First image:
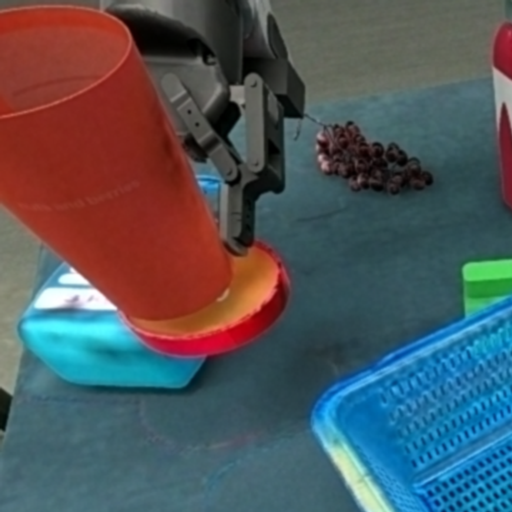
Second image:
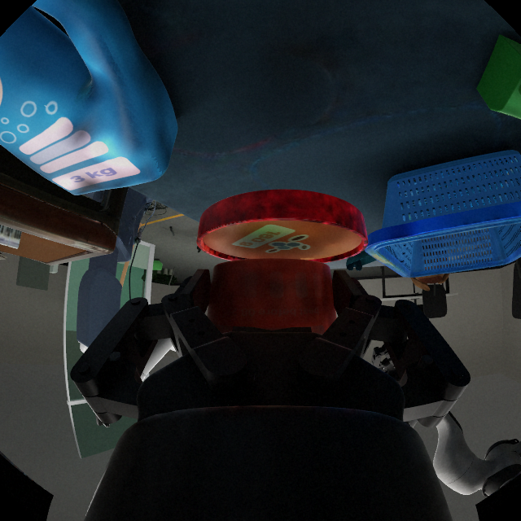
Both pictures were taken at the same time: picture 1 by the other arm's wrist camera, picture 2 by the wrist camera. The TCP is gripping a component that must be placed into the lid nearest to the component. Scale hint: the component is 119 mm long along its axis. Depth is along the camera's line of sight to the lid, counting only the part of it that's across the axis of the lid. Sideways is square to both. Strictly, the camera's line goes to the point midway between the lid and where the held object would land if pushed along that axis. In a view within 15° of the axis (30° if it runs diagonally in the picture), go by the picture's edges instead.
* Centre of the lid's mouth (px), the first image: (200, 283)
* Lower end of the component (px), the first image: (174, 279)
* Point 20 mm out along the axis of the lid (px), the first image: (182, 256)
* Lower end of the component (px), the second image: (271, 268)
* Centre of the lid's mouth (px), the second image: (282, 250)
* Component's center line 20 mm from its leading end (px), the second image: (271, 296)
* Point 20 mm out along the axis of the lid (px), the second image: (282, 279)
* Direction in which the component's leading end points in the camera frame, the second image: [0.01, -0.98, 0.17]
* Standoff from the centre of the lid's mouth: 11 mm
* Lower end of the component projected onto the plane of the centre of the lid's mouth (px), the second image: (271, 253)
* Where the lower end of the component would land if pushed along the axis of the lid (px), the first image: (184, 292)
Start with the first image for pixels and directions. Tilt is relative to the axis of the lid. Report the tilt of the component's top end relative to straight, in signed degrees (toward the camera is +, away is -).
+2°
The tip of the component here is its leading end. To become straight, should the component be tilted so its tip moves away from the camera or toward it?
It should be tilted so its tip moves toward the camera.
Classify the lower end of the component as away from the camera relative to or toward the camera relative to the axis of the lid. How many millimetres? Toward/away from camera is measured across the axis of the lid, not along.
Toward, 3 mm
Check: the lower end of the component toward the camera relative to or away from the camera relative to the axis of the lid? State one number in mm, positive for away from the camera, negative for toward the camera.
-3
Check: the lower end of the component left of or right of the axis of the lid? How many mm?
Left, 13 mm
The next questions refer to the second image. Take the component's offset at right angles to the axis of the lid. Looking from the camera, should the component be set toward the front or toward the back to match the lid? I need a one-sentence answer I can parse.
It should be set toward the front.
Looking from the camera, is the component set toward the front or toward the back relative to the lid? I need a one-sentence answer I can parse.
It is set toward the back.
